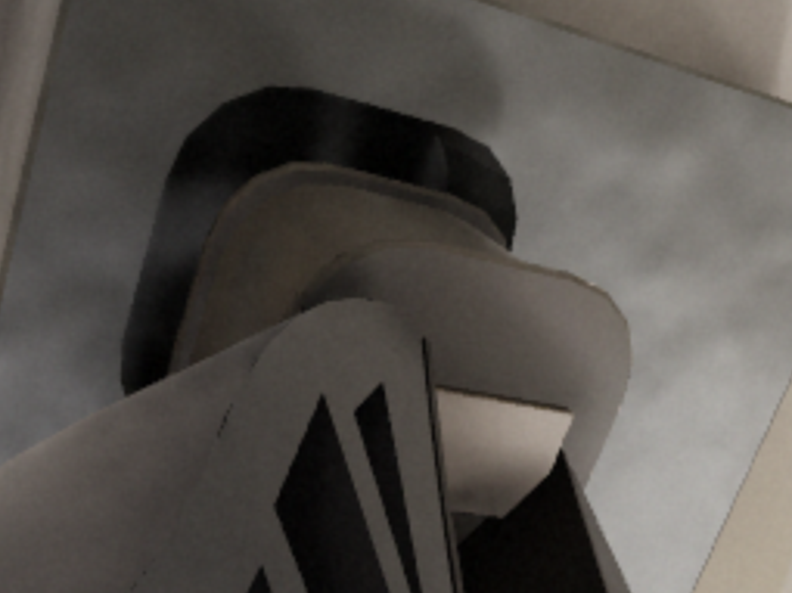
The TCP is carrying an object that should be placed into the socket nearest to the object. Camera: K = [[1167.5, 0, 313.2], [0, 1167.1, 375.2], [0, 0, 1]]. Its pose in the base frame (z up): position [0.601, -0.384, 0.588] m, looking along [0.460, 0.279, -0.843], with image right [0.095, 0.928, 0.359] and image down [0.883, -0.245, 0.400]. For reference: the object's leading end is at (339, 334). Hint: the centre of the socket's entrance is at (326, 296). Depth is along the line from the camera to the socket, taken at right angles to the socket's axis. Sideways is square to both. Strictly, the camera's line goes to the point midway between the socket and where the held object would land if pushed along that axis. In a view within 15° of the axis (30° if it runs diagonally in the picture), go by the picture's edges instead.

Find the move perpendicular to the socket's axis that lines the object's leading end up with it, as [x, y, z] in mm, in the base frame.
[-3.0, -0.4, 0.0]
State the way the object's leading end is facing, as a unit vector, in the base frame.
[0.00, 0.05, -1.00]
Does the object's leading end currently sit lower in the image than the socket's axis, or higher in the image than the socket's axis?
Lower
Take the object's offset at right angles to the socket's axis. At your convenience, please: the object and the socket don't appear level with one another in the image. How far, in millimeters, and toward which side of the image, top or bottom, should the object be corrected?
Toward the top, 1.5 mm
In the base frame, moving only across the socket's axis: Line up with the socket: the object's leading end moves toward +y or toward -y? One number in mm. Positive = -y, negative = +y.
0.4
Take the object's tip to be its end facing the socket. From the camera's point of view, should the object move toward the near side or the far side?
Toward the near side.
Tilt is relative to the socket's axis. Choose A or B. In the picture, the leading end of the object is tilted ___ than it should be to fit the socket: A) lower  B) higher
B
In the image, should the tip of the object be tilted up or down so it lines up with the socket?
down
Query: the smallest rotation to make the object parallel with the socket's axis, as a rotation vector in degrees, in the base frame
[-3, 0, 0]
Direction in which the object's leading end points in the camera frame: [-0.32, -0.41, 0.86]
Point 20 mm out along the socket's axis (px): (435, 398)
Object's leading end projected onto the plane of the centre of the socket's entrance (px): (333, 328)
